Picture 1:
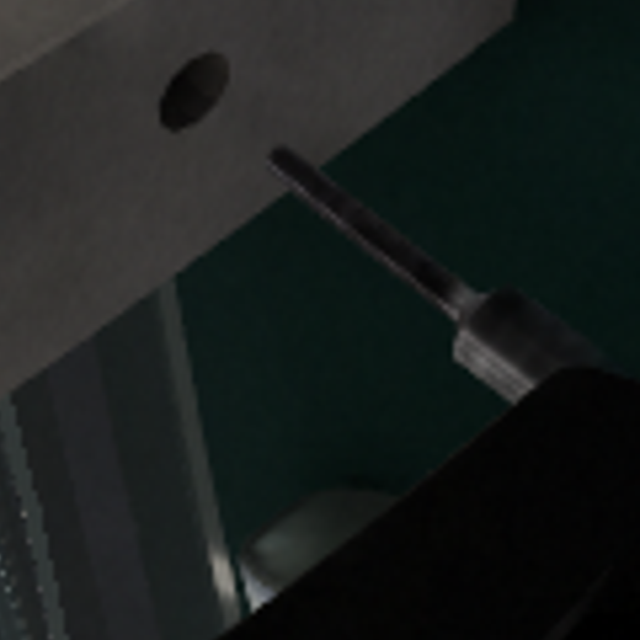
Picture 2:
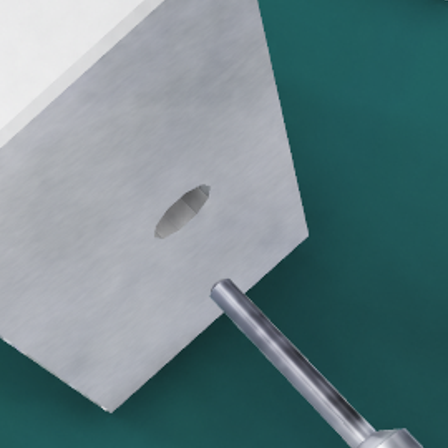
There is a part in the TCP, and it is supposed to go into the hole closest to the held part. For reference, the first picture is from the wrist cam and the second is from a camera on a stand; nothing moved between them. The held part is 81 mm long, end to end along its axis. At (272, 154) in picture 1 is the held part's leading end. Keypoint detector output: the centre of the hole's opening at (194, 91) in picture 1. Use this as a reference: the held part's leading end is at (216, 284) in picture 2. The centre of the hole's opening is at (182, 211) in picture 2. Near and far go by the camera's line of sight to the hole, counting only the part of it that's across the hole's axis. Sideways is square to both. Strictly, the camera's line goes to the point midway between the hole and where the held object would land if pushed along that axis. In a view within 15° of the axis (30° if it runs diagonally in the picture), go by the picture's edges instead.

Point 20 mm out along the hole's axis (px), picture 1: (411, 261)
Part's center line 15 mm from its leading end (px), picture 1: (437, 284)
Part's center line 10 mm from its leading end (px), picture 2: (297, 370)
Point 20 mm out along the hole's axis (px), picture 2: (346, 382)
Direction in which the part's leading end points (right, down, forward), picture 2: [-0.62, -0.69, 0.36]
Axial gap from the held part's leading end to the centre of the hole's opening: 6.5 mm
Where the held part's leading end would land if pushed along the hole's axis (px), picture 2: (166, 231)
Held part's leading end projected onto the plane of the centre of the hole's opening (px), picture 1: (208, 103)
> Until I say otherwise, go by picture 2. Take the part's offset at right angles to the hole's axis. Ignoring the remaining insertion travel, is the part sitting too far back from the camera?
Yes.
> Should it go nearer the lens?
Yes
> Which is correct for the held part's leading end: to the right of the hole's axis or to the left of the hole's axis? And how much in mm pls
2.2 mm left
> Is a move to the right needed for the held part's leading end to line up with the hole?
Yes
